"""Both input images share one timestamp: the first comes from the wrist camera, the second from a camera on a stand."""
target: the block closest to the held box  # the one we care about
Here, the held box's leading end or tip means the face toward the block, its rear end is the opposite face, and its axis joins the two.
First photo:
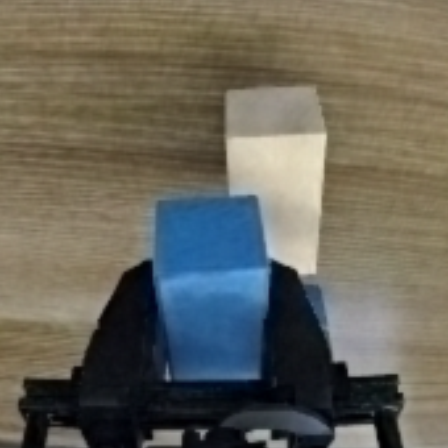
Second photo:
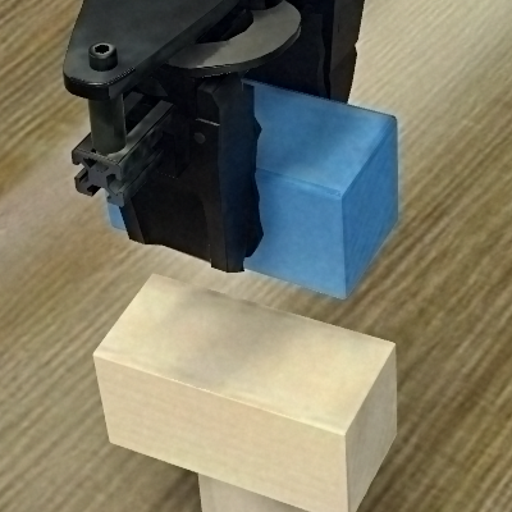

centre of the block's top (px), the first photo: (275, 214)
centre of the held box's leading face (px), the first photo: (210, 267)
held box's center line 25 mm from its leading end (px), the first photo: (210, 331)
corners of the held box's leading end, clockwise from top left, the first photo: (155, 195), (258, 192), (253, 324), (172, 326)
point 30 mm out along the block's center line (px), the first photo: (282, 282)
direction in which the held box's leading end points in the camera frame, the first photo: [-0.05, -0.71, 0.70]
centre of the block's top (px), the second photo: (242, 348)
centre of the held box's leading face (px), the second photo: (252, 224)
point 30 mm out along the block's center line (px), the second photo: (234, 243)
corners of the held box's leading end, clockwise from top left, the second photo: (170, 155), (404, 221), (345, 303), (105, 227)
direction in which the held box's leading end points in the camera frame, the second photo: [0.11, 0.71, 0.69]
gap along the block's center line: 16 mm
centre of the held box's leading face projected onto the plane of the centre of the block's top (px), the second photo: (256, 279)
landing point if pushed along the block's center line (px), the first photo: (211, 232)
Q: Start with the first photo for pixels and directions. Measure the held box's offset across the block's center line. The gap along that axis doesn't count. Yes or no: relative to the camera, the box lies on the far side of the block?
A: Yes
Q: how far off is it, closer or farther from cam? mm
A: farther, 7 mm
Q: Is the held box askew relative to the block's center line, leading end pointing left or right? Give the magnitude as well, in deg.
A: left, 1°
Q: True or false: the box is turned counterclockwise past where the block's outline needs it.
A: False
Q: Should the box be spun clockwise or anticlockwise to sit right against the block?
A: anticlockwise
